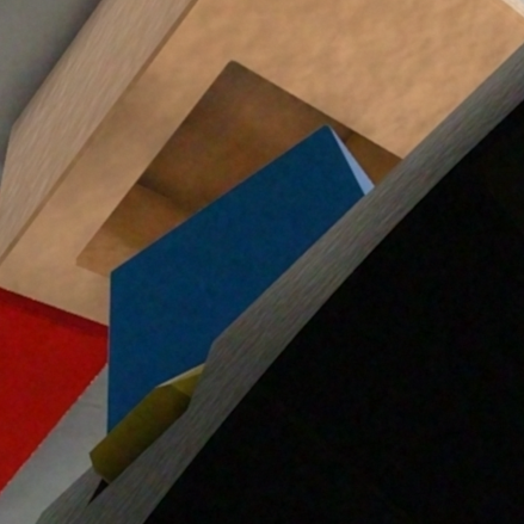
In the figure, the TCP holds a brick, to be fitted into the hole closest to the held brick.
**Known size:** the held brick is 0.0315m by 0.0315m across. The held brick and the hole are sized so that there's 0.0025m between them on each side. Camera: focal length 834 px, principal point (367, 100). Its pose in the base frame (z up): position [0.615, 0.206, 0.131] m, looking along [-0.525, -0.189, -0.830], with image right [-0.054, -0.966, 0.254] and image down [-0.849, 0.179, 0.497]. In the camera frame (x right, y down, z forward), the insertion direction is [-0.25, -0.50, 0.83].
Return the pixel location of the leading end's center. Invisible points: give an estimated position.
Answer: (290, 279)
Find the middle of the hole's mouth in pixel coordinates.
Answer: (262, 220)
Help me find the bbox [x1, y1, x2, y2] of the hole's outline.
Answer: [71, 58, 438, 347]
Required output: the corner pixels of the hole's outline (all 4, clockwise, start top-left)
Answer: (231, 58), (438, 179), (286, 347), (71, 263)
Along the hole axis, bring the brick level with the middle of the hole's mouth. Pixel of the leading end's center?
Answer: (274, 219)
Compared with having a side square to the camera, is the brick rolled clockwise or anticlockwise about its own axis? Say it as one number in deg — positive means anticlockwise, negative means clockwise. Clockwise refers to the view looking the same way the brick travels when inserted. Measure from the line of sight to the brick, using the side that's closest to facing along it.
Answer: 20
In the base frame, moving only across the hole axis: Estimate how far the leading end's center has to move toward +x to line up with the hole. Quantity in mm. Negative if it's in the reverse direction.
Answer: 0.3
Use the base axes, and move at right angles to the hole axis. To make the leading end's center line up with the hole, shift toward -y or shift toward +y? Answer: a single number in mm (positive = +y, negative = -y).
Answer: 1.7
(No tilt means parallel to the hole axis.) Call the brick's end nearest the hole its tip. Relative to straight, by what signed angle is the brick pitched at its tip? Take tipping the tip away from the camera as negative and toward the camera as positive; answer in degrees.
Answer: -6°
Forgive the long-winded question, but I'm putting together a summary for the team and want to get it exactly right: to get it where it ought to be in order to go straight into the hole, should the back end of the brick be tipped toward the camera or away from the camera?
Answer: Away
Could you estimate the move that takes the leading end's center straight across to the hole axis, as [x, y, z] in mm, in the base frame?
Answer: [0.3, 1.7, 0.0]
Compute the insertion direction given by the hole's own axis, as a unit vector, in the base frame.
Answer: [0.00, 0.00, -1.00]
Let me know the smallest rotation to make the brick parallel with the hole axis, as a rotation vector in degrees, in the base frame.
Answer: [-1, -6, 0]
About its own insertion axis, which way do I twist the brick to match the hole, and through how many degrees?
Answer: Counterclockwise, through 20 degrees.
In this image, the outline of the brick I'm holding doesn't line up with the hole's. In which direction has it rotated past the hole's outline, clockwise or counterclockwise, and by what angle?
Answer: Clockwise, 20°.
